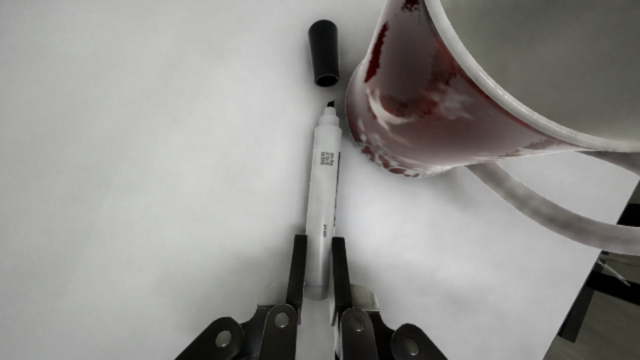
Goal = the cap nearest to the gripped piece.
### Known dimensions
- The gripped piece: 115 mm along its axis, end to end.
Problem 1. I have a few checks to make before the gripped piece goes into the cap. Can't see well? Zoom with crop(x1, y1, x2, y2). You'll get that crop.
crop(280, 40, 390, 150)
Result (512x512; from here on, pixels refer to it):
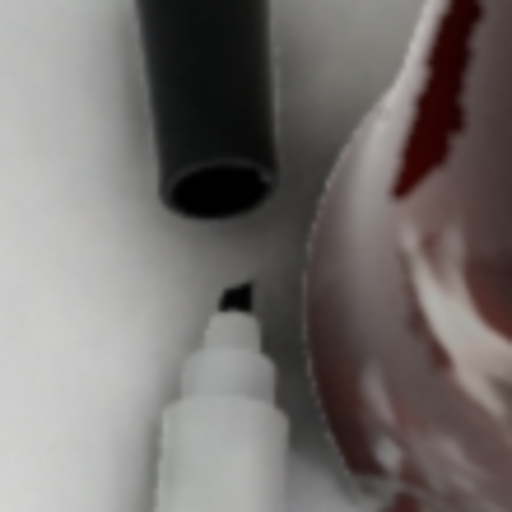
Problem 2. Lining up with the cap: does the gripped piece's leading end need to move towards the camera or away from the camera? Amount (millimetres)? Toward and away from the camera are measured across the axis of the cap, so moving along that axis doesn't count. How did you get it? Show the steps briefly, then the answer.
Leading end at (240, 284), cap at (219, 191)
Gap along the axis ≈ 12.3 mm
Pushed straight in, it lands at (234, 195)
Its miss has a component of 6.4 px away from the camera
Scale that way ≈ 3.87 px/mm
Offset = 6.4 / 3.87 = 1.7 mm
Answer: Towards, 1.7 mm
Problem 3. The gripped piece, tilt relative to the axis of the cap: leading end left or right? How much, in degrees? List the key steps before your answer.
Leading end at (240, 284)
20 mm back along its center line: (229, 424)
If it were straight, that would be at (252, 428)
The difference has a component of 21.8 px left
At about 7.46 px/mm, that's 21.8 / 7.46 = 2.9 mm
Its rear end leans asin(2.9 / 20) = 8° that way, so its leading end points right
Answer: Right, 8°
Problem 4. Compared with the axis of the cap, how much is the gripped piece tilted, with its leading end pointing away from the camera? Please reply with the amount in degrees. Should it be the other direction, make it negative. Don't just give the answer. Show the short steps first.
If it were straight, the gripped piece would be seen about 67° from end-on
It's seen about 60° from end-on
Its rear end leans 67 - 60 = 7° towards the camera, so its leading end points away from the camera
Answer: 7
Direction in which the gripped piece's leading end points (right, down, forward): [0.08, -0.99, 0.13]
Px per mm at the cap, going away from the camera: 3.9
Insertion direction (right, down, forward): [-0.07, -1.00, 0.04]
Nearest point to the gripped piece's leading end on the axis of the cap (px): (226, 280)
